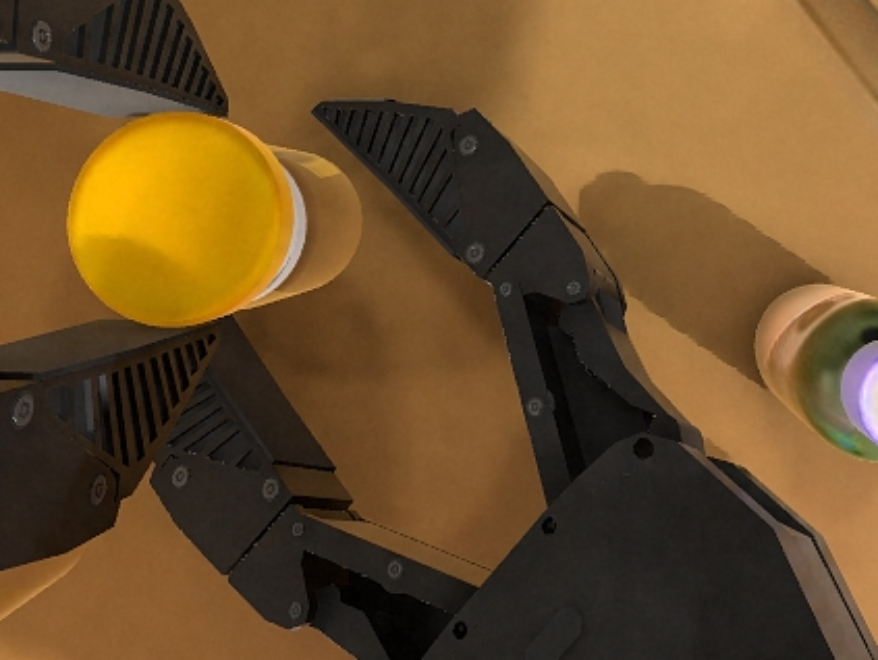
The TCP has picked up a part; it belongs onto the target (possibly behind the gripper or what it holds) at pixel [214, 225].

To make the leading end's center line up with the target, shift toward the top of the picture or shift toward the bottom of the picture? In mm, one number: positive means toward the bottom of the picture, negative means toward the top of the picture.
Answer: 1.8
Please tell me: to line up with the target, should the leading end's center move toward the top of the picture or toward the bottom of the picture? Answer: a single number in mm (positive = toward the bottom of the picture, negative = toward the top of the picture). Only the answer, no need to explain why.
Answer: 1.8
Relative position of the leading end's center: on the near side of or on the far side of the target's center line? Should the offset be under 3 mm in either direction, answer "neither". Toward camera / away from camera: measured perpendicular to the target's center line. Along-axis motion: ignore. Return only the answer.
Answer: neither
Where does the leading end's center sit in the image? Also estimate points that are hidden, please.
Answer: (193, 218)
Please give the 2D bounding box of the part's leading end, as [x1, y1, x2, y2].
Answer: [91, 116, 295, 322]
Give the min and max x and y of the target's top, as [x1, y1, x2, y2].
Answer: [134, 143, 296, 308]
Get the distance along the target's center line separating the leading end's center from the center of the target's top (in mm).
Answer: 13.1 mm
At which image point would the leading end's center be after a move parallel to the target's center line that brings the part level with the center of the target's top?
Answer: (217, 217)
